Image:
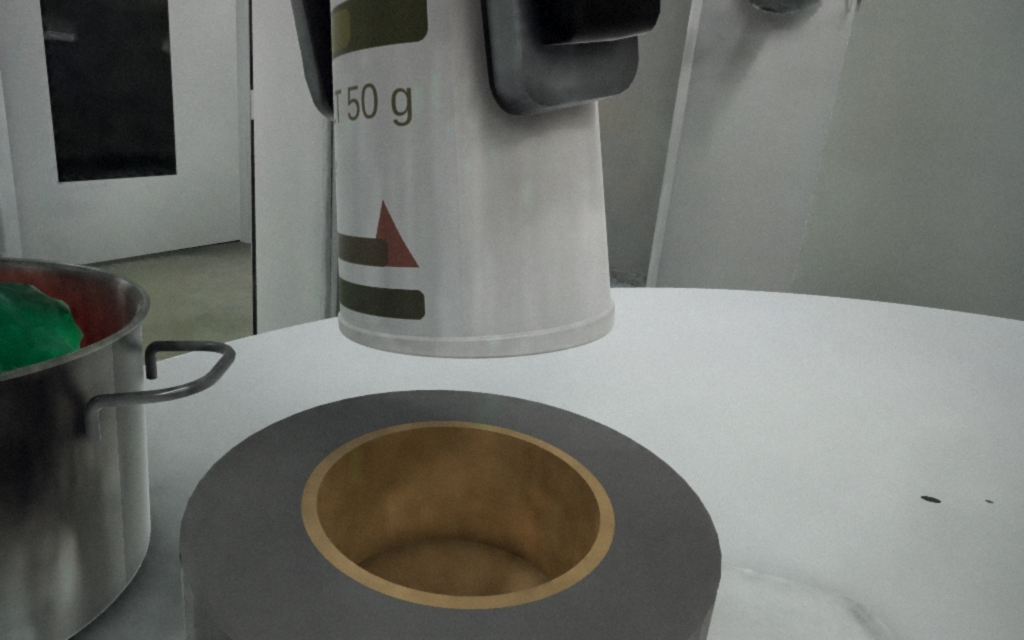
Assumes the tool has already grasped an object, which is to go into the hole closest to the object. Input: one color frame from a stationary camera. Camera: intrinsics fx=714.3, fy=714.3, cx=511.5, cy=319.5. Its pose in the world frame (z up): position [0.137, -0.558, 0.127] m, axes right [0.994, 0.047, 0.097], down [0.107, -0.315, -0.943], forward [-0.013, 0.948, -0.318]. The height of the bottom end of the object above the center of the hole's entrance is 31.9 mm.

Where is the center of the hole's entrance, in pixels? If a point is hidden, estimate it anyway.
[460, 495]

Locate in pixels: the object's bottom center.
[477, 320]

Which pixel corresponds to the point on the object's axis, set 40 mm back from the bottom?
[472, 58]

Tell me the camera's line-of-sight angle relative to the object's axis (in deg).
77 degrees

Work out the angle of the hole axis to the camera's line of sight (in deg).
57 degrees

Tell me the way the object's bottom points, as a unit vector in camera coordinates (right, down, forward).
[0.01, 0.98, 0.22]

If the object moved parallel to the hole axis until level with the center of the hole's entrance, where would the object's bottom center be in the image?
[462, 492]

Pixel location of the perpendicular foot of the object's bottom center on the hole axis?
[475, 322]

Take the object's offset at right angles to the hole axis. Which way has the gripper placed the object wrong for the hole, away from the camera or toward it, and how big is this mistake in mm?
Away from the camera, 1.0 mm.

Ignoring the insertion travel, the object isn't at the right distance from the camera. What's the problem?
It's too far from the camera.

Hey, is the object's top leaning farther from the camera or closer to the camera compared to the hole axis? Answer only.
farther

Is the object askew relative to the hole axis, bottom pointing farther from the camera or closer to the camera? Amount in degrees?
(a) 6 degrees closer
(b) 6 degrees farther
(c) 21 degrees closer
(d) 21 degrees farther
a

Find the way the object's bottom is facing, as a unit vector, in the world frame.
[0.11, -0.10, -0.99]

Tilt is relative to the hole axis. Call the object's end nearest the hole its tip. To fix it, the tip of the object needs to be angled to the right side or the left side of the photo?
It needs to be angled to the left side.

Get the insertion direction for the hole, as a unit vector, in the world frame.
[0.00, 0.00, -1.00]

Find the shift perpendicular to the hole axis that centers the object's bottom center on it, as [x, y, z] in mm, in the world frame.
[-0.2, -1.0, 0.0]
